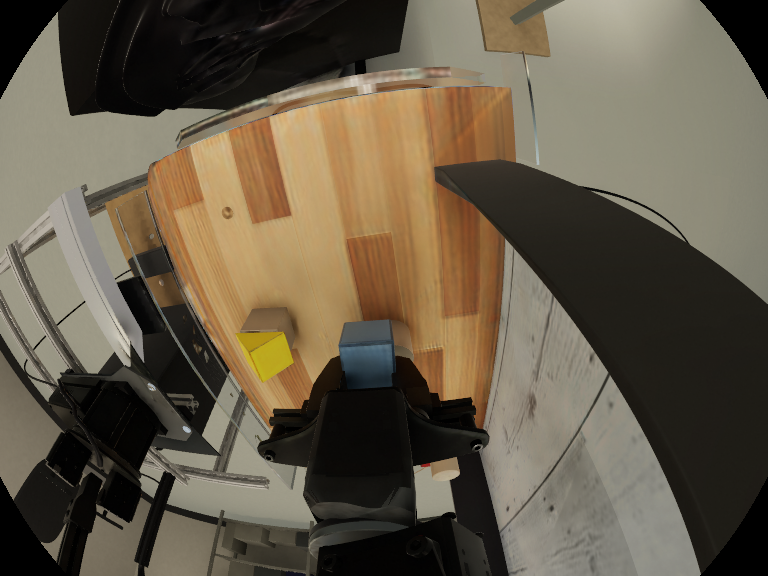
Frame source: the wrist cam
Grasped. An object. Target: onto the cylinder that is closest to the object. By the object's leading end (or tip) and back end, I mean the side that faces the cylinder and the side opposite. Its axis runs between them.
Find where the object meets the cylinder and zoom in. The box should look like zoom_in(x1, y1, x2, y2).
zoom_in(290, 280, 450, 440)
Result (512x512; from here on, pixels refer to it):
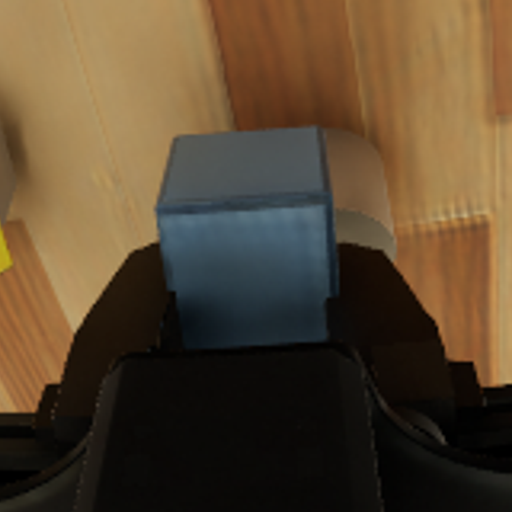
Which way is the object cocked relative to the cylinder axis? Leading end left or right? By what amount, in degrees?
0°
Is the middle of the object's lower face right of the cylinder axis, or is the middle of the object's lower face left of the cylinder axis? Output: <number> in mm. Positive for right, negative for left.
-14.6
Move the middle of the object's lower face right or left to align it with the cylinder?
Right
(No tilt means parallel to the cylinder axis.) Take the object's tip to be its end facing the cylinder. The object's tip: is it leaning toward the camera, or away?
away
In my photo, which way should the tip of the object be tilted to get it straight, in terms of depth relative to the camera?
Toward the camera
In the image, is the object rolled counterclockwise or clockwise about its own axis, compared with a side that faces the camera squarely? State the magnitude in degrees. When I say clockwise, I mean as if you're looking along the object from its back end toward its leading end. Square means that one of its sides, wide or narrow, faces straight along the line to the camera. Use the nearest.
Counterclockwise, 6°
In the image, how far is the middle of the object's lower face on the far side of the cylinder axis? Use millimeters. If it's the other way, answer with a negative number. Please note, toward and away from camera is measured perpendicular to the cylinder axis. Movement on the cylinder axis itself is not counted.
-15.0
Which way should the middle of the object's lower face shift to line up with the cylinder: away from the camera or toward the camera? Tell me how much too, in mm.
Away, 15.0 mm
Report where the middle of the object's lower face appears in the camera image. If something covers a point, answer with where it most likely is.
[261, 268]
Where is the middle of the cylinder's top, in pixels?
[332, 257]
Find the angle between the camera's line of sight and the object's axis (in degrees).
32°
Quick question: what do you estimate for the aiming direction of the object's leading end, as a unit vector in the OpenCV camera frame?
[-0.03, -0.30, 0.95]
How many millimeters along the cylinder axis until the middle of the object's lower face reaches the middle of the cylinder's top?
17.5 mm
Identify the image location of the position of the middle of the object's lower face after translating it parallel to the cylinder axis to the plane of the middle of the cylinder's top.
[261, 210]
